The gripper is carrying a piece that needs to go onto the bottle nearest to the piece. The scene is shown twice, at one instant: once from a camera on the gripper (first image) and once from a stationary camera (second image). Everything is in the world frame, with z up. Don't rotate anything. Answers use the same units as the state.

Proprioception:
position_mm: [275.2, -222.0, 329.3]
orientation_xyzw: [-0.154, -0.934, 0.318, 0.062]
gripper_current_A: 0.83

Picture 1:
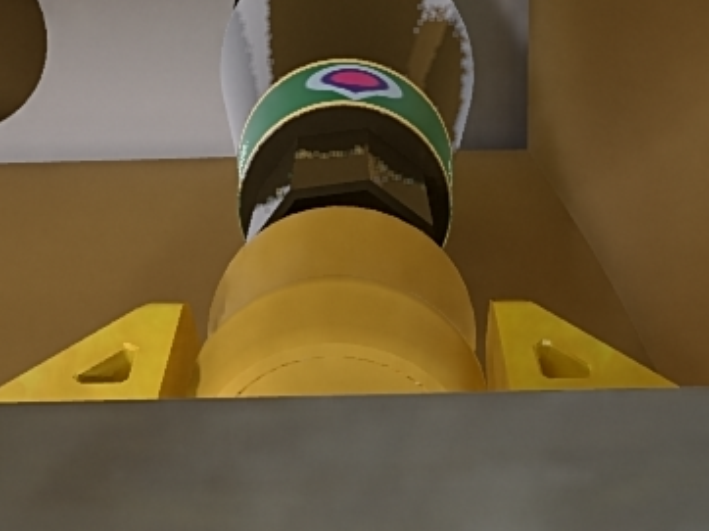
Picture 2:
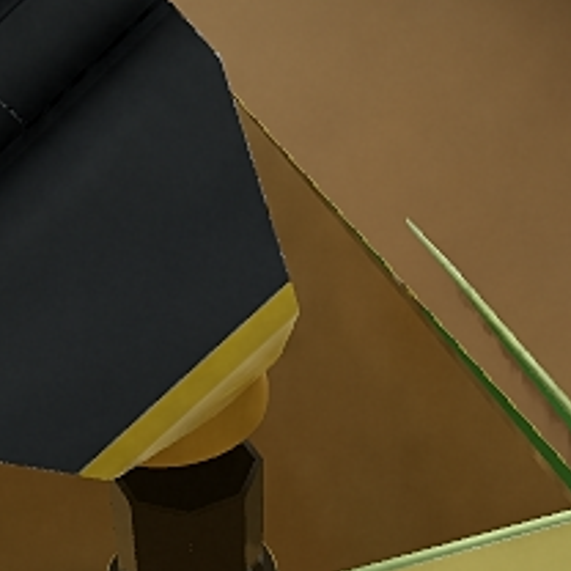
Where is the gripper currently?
[275.2, -222.0, 329.3]
